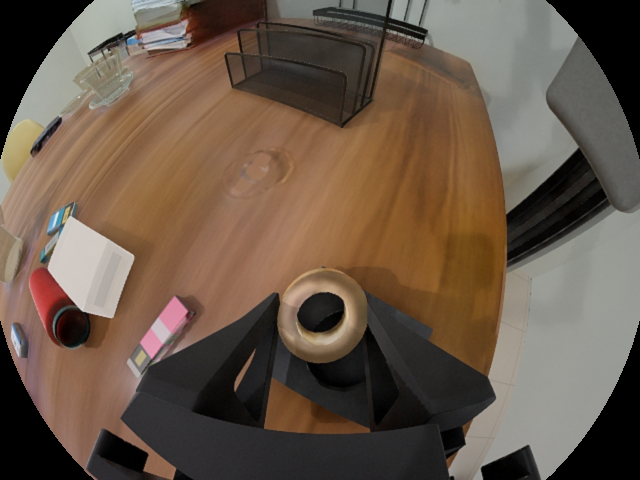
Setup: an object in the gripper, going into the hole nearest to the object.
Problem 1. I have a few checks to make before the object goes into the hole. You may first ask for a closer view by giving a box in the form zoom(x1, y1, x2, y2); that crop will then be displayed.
zoom(190, 190, 420, 420)
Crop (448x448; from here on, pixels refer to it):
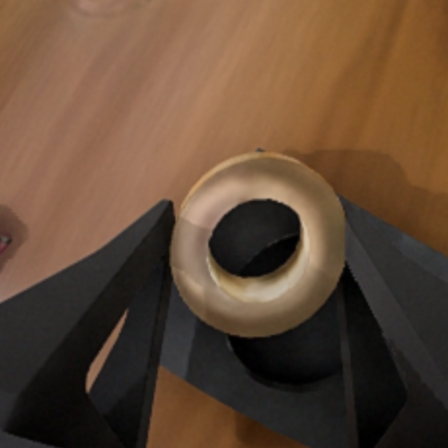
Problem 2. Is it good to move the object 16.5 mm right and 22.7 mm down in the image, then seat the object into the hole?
No. Tilt the object's tail end 3° right and 20° up in the image, pivoting on its leading end. Then make that move, and push it straight in.
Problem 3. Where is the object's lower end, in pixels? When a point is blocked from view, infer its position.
[253, 234]
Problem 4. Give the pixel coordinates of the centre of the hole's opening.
[308, 312]
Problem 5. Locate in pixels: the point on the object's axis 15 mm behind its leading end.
[251, 248]
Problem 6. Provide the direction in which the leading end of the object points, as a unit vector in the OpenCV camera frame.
[0.03, 0.07, 1.00]
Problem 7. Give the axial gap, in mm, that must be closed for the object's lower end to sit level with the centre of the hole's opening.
Hard to tell from nearly end-on: about 9 to 23 mm. A side view would help.
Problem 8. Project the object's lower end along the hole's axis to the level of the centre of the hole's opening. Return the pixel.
[252, 238]
